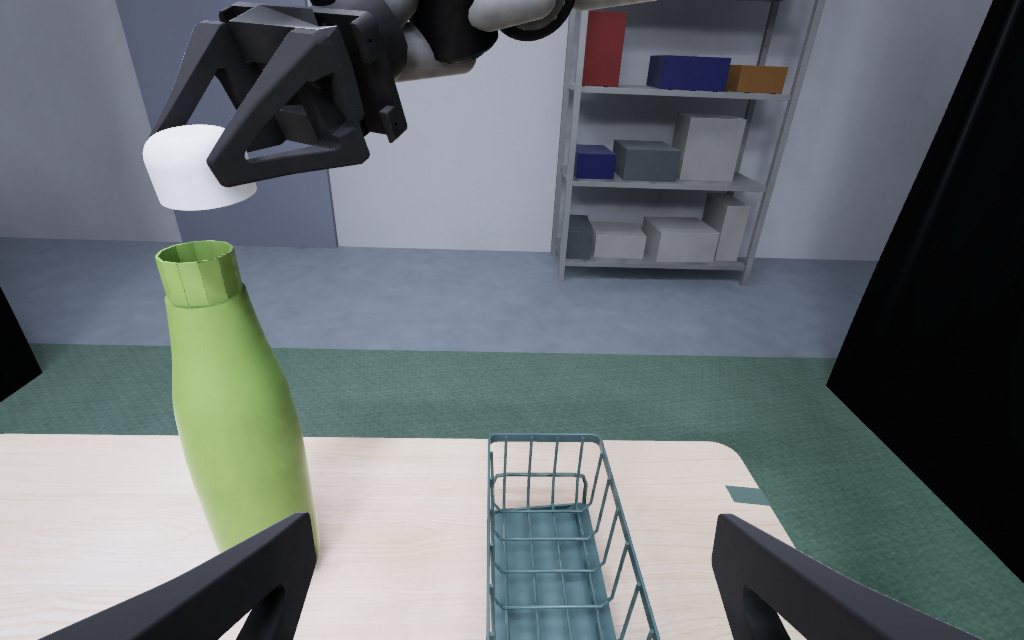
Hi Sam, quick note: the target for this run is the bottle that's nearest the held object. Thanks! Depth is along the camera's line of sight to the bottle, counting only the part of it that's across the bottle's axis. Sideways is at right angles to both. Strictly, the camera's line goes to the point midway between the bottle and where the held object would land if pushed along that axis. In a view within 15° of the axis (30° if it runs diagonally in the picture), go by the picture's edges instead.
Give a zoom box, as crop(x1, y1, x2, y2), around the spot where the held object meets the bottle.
crop(70, 50, 350, 330)
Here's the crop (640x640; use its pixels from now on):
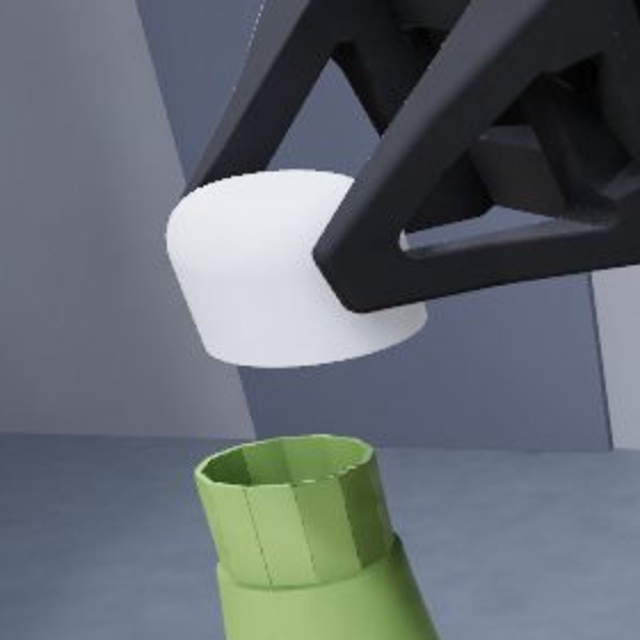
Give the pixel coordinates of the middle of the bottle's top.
(286, 460)
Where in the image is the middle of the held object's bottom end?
(319, 329)
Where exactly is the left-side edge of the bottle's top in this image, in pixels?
(193, 472)
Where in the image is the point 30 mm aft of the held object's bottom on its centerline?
(272, 187)
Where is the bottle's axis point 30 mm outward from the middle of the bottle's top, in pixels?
(253, 335)
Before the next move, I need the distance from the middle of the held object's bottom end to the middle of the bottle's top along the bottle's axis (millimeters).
34.8 mm
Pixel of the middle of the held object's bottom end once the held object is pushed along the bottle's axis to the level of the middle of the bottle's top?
(355, 478)
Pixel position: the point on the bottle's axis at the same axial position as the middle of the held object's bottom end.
(247, 314)
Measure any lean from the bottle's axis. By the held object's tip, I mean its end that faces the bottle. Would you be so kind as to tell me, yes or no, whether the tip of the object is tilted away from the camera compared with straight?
Yes
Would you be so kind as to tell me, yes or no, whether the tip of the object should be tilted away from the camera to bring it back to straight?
No
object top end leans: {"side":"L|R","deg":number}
{"side":"L","deg":5}
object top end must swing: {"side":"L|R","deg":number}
{"side":"R","deg":5}
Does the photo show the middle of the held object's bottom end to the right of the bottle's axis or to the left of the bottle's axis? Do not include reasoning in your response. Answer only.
right
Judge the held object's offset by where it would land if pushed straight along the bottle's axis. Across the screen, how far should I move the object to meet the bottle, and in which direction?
12.9 mm to the left
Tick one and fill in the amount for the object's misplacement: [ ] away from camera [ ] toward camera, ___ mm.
Toward camera, 20.1 mm
